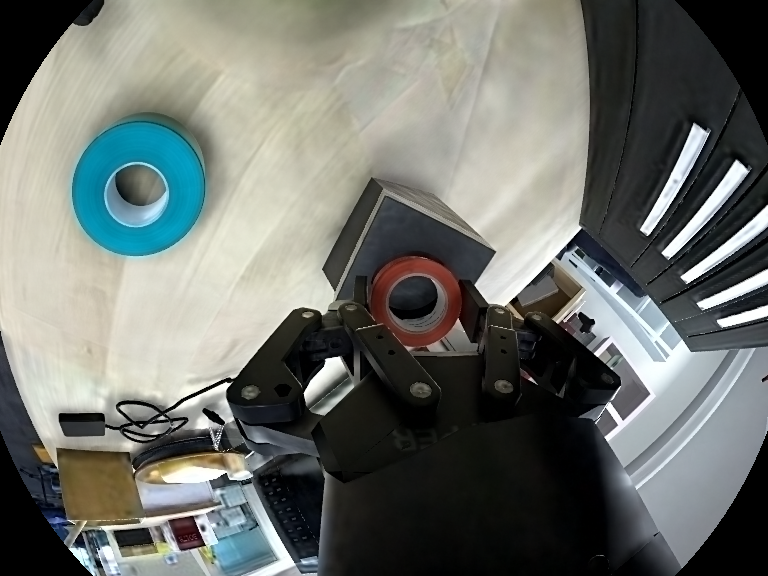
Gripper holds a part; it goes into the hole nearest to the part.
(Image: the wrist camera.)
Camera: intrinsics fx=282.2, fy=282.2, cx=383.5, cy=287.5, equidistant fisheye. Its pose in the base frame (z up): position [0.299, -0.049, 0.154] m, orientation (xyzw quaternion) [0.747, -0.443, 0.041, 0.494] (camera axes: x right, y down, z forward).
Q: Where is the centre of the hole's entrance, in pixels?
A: [411, 287]

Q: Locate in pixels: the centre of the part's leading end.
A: [412, 296]

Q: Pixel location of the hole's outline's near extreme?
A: [402, 251]

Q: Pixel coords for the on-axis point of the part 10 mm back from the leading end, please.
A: [414, 300]

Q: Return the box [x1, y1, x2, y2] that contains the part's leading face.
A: [370, 256, 452, 336]

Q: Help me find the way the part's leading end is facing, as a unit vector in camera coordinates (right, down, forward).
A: [-0.05, -0.17, 0.98]

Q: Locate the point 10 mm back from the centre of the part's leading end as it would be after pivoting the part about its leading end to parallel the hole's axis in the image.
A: [414, 305]

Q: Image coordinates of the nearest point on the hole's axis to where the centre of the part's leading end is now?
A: [413, 297]

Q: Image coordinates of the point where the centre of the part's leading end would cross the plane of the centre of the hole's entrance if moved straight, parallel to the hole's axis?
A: [409, 285]

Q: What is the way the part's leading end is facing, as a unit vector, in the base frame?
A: [-0.28, -0.71, -0.64]

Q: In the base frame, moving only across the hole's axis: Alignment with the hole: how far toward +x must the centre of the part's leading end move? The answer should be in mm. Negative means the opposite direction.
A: 0.0

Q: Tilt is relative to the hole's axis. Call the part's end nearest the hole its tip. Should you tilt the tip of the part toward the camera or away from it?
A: toward

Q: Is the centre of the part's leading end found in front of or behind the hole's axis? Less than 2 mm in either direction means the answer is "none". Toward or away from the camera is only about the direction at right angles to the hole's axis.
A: none

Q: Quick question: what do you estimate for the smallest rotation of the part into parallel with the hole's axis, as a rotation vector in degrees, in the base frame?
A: [12, -13, 9]

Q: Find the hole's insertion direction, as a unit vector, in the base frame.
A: [0.00, -0.58, -0.81]
